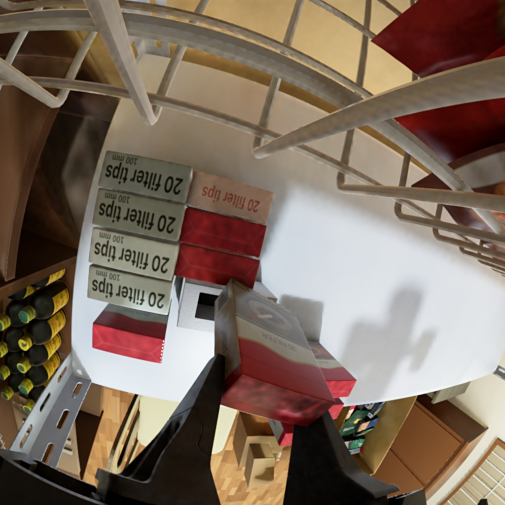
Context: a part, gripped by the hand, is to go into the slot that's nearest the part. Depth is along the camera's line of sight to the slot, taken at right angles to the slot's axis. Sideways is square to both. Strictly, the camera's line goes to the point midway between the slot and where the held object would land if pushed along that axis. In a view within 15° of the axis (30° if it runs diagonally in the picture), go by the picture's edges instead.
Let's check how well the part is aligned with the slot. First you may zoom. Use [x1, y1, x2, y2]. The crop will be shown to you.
[100, 190, 360, 450]
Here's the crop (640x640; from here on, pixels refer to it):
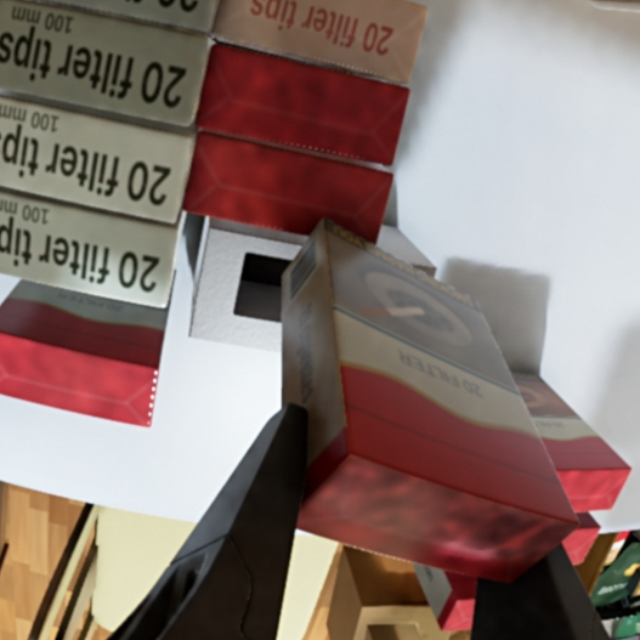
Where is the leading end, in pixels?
(382, 289)
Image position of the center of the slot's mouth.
(319, 297)
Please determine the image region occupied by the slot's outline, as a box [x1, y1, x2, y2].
[232, 251, 404, 338]
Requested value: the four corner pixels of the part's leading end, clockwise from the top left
(323, 215), (477, 299), (433, 351), (280, 275)
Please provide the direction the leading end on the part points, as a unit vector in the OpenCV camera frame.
[-0.12, -0.34, 0.93]
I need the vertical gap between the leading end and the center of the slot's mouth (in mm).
33.1
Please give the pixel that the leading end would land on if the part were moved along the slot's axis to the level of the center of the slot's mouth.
(358, 253)
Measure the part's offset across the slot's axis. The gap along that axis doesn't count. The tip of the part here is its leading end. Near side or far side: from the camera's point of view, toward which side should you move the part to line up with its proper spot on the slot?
Far side
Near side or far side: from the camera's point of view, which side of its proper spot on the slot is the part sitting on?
Near side
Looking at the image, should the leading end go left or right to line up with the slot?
left
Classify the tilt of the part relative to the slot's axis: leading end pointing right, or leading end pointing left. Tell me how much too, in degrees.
10.1 degrees right
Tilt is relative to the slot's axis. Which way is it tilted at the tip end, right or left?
right
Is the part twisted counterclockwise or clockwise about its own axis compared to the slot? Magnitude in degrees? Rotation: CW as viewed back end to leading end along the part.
18.3 degrees clockwise
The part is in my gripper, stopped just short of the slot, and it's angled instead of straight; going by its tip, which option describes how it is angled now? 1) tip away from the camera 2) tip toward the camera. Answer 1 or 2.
2
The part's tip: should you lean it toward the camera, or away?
away
